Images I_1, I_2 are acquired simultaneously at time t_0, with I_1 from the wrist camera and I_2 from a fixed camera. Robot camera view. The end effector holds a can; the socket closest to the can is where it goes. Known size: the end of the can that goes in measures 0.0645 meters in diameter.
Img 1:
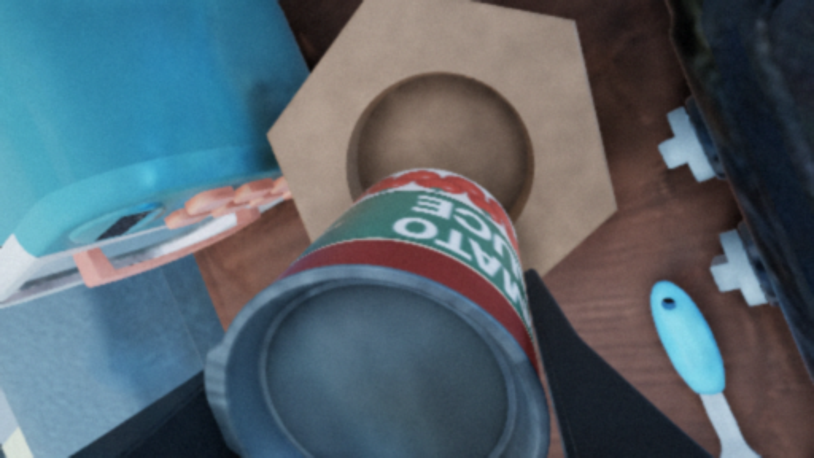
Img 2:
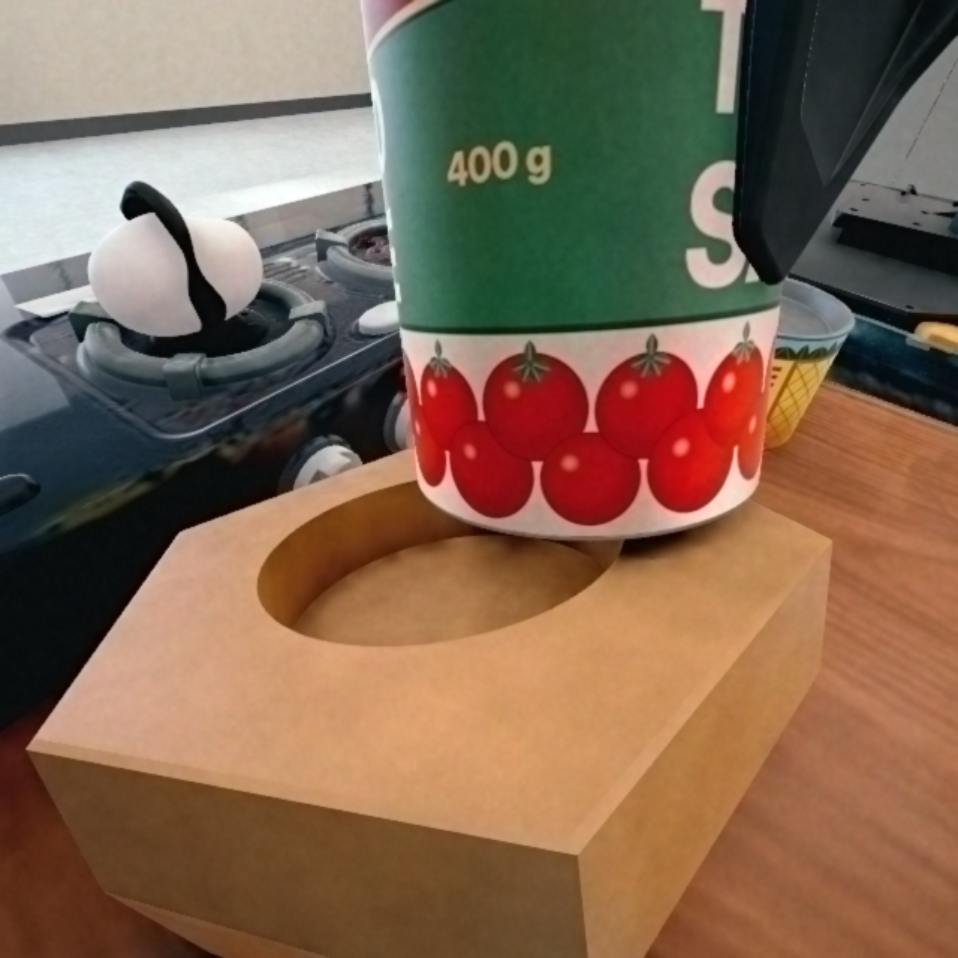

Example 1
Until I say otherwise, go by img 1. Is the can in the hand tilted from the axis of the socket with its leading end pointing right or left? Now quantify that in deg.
2° right
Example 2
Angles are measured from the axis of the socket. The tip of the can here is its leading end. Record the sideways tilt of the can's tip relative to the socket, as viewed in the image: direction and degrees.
Right, 2°
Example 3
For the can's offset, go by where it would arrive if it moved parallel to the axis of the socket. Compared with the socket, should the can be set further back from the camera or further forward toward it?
Further forward
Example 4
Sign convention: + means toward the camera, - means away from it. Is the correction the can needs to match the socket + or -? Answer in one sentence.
The correction is +.
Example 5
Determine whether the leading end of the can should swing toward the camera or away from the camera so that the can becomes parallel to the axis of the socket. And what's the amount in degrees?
3° away
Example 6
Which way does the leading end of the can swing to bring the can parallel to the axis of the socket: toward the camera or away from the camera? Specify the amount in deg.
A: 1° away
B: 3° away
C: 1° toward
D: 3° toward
B
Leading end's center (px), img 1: (427, 255)
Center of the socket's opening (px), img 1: (437, 171)
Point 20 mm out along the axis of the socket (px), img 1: (433, 182)
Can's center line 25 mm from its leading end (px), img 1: (417, 286)
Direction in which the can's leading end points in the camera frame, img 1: [0.17, -0.34, 0.93]
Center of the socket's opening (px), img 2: (442, 533)
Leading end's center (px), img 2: (579, 466)
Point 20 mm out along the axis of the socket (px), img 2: (424, 432)
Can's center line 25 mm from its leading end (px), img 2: (578, 338)
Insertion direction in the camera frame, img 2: [0.13, 0.93, 0.34]
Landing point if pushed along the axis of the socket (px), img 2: (581, 495)
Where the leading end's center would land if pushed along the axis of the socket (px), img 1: (428, 249)
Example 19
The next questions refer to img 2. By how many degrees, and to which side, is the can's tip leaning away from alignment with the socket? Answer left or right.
4 degrees, left
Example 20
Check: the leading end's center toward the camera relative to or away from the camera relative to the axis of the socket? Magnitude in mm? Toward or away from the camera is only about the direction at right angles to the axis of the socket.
10 mm away
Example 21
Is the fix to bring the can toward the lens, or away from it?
Toward the lens, 10 mm.
